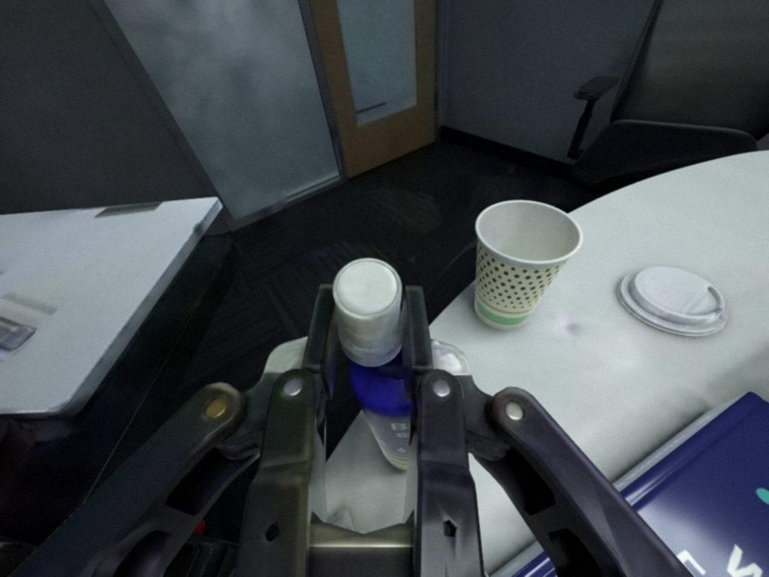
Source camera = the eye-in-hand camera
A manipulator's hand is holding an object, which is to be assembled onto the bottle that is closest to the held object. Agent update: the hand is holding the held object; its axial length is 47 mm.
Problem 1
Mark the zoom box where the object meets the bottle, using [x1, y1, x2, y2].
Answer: [280, 210, 470, 400]
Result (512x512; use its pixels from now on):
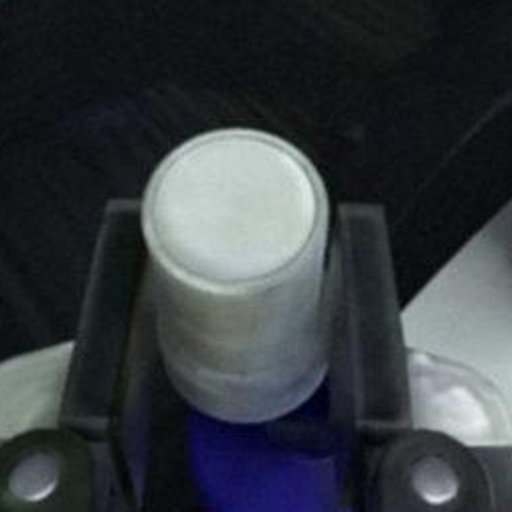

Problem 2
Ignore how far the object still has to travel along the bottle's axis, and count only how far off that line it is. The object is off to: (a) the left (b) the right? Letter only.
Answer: a

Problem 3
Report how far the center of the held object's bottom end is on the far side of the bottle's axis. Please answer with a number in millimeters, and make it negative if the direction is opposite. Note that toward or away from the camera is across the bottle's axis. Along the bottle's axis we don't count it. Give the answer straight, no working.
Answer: +1.7

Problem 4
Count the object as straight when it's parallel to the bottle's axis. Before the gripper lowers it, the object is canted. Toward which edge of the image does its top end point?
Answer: Right

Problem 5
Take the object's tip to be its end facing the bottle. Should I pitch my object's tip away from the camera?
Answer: No.

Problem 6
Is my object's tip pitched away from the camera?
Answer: Yes.
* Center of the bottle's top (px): (301, 365)
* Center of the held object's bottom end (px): (246, 336)
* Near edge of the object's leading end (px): (262, 422)
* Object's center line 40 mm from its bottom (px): (238, 230)
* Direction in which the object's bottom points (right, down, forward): [-0.01, 0.46, 0.89]
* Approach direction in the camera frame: [0.11, 0.67, 0.73]
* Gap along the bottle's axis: 9.9 mm
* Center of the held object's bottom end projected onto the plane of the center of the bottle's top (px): (255, 367)
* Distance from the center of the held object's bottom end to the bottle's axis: 8.3 mm
